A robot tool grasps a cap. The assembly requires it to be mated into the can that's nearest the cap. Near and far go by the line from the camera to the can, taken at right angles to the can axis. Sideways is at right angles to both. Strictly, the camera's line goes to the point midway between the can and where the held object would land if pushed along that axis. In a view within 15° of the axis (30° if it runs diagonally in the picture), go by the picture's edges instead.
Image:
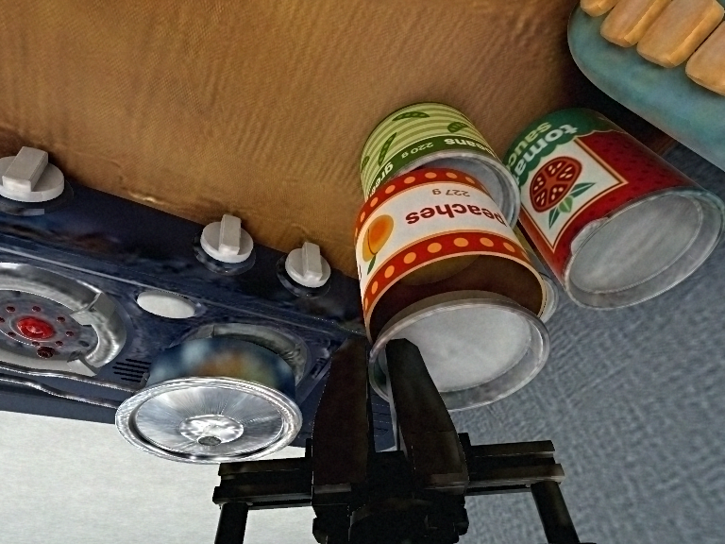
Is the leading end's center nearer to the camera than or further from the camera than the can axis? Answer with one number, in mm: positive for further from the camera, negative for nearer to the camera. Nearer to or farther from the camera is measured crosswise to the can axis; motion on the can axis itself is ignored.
12

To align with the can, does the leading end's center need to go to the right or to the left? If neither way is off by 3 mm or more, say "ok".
Right

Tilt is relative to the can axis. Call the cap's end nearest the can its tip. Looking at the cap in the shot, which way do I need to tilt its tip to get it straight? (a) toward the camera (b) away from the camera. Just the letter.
a

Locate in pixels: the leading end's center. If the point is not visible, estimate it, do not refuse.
[452, 345]

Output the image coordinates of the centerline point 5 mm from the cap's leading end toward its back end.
[455, 356]

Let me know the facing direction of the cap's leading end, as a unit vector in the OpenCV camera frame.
[-0.06, -0.67, 0.74]

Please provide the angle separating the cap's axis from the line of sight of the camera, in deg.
54 degrees

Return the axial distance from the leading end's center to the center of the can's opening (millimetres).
2 mm

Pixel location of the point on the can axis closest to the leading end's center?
[456, 323]

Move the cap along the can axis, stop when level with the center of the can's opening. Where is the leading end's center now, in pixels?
[450, 341]

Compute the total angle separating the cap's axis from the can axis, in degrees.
2 degrees
